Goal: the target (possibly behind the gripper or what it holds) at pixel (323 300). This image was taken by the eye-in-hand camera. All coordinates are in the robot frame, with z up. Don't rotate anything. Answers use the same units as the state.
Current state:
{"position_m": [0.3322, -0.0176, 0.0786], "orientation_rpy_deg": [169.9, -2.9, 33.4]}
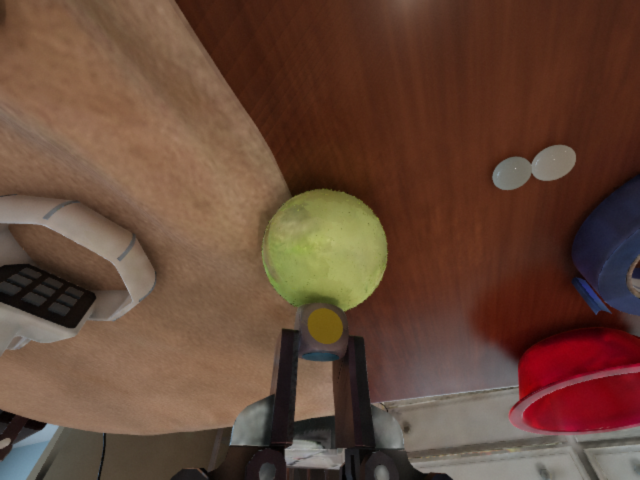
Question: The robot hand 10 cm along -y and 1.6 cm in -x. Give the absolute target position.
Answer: [0.3162, -0.1176, 0.0786]
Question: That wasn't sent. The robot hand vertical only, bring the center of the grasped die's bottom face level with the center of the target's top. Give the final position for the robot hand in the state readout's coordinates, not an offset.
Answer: [0.3322, -0.0176, 0.0754]
